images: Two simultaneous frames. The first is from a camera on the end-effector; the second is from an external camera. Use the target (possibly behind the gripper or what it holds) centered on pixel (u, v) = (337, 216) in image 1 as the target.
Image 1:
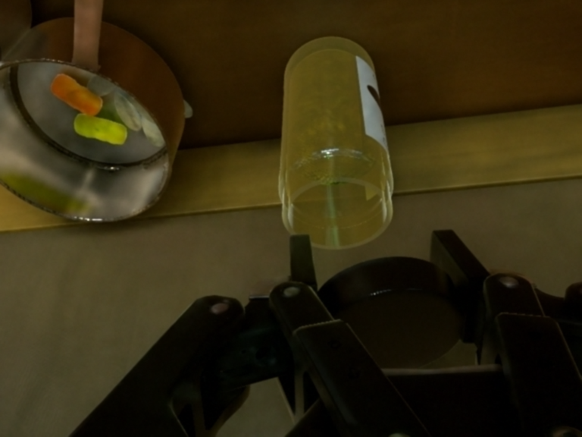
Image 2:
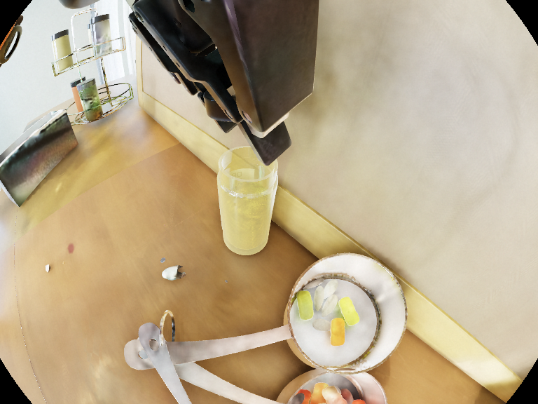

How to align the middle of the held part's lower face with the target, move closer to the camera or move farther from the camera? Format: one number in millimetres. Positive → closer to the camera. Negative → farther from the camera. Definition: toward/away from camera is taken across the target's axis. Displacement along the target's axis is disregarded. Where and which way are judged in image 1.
4
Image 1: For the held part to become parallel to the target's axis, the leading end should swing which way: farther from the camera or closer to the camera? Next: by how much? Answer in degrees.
closer, 6°
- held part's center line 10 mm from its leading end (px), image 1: [389, 332]
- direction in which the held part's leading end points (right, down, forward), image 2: [0.04, 0.68, 0.74]
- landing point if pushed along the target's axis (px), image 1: [372, 221]
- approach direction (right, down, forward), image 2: [-0.10, 0.67, 0.73]
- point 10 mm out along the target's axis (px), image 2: [248, 149]
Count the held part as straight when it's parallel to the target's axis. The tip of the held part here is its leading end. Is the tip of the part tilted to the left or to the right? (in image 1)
The tip is tilted to the left.
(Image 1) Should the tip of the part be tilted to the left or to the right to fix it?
The tip should be tilted to the right.
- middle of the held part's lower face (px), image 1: [382, 304]
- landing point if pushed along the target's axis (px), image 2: [241, 151]
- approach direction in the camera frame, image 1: [0.02, -0.76, 0.65]
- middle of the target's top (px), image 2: [248, 161]
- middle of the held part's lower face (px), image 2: [243, 106]
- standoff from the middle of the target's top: 33 mm
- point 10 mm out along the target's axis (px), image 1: [338, 238]
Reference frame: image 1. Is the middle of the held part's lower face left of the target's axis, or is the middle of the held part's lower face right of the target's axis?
right
